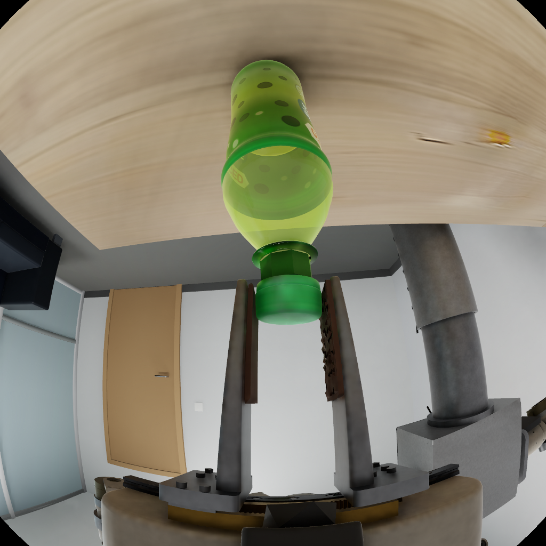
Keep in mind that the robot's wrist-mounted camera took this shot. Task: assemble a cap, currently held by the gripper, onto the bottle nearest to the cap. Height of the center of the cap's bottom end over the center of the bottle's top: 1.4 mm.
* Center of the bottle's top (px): (287, 284)
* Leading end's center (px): (288, 286)
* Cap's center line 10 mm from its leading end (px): (288, 307)
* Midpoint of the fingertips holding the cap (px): (288, 294)
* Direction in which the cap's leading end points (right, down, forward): [-0.01, -0.92, 0.39]
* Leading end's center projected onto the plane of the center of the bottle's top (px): (287, 283)
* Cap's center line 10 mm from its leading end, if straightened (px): (290, 307)
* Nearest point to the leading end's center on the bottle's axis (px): (288, 287)
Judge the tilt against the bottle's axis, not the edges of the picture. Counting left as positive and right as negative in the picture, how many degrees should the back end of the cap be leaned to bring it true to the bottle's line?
-3.5°
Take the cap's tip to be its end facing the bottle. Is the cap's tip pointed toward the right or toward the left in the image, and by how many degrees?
Toward the right, 3.5°
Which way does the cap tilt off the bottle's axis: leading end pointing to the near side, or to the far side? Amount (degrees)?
0.0°
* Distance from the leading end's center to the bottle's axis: 0.5 mm
